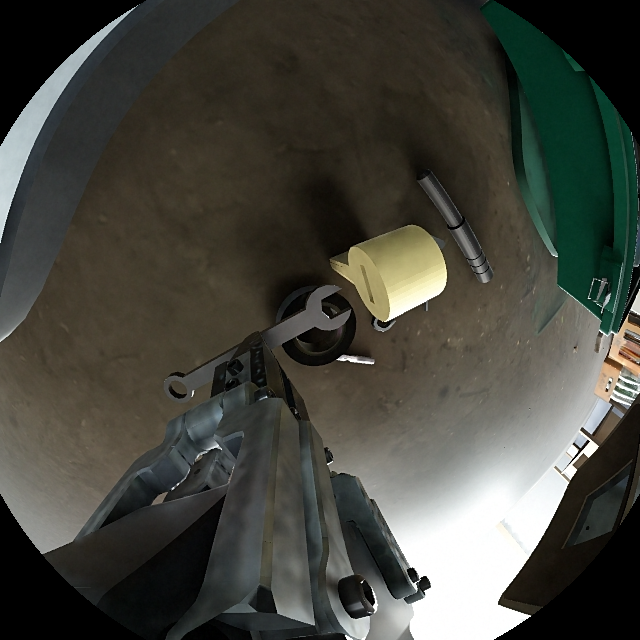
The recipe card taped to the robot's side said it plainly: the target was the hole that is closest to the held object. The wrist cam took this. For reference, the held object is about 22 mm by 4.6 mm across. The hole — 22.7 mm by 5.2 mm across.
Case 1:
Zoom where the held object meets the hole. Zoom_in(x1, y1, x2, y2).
zoom_in(240, 240, 430, 430)
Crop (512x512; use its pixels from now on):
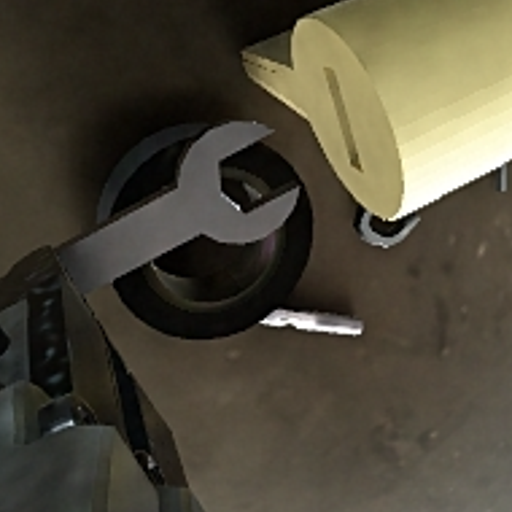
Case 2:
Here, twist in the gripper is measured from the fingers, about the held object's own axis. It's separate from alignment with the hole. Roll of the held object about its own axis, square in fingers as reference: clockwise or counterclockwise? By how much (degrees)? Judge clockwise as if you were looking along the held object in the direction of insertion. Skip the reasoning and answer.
10° counterclockwise
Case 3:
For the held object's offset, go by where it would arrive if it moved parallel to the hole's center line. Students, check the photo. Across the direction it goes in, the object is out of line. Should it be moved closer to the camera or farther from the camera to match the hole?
Farther
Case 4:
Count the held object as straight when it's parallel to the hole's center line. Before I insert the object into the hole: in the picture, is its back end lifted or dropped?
Dropped
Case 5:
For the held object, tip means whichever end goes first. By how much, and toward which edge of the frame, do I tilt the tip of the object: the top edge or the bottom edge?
3° toward the bottom edge
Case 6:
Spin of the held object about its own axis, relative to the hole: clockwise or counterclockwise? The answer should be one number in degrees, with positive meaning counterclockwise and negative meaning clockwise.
10
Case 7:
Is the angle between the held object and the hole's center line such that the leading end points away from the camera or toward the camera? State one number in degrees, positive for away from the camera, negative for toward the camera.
-4
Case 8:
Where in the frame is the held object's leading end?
[284, 156]
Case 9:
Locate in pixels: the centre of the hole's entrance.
[343, 120]
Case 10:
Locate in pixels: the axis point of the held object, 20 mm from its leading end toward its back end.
[185, 208]
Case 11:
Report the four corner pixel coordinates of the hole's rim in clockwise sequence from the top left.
[322, 65], [334, 70], [363, 173], [351, 165]
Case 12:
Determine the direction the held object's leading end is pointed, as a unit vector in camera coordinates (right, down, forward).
[0.88, -0.47, 0.03]
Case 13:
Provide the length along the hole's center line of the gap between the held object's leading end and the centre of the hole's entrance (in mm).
16.1
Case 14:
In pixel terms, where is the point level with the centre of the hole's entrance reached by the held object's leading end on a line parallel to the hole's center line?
[360, 121]
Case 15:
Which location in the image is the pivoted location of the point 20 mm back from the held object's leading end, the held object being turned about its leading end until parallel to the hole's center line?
[183, 203]
